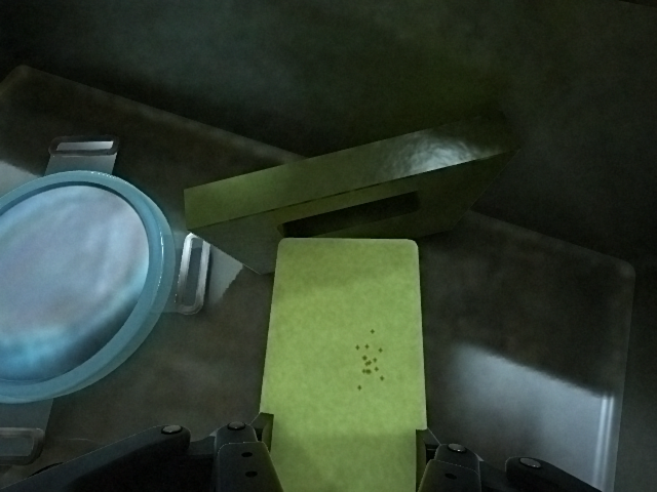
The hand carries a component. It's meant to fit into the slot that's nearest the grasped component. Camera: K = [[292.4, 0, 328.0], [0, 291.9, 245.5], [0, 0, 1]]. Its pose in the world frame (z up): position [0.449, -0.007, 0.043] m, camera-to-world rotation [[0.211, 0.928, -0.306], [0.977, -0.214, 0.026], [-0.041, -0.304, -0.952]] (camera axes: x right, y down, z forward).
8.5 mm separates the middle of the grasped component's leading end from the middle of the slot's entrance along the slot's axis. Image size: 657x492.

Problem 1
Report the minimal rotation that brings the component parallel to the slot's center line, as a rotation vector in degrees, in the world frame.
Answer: [0, 1, 15]

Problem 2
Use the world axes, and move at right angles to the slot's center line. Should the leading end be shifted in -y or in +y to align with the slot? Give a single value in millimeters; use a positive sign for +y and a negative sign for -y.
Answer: 4.5

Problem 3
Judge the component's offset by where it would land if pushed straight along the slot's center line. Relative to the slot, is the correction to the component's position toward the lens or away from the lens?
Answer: Toward the lens

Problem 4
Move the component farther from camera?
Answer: No

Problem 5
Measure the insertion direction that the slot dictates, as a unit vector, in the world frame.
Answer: [-1.00, 0.00, 0.00]

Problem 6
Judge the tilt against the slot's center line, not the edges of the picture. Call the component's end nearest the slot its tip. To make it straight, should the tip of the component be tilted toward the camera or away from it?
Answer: The tip should be tilted 3.0° toward the camera.

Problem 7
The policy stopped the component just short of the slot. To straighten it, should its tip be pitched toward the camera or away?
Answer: Its tip should be pitched toward the camera.

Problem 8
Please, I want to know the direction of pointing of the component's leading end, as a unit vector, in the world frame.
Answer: [-0.97, 0.26, -0.02]

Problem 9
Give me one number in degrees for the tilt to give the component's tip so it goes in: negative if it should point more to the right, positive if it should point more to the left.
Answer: +14.9°

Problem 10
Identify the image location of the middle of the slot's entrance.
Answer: [352, 217]

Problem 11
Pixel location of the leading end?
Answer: [347, 243]

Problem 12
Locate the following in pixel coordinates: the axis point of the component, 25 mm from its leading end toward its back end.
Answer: [345, 291]

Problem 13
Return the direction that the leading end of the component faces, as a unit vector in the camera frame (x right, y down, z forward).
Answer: [0.05, -0.95, 0.32]

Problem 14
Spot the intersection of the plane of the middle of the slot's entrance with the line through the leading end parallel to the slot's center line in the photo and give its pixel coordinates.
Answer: [343, 228]
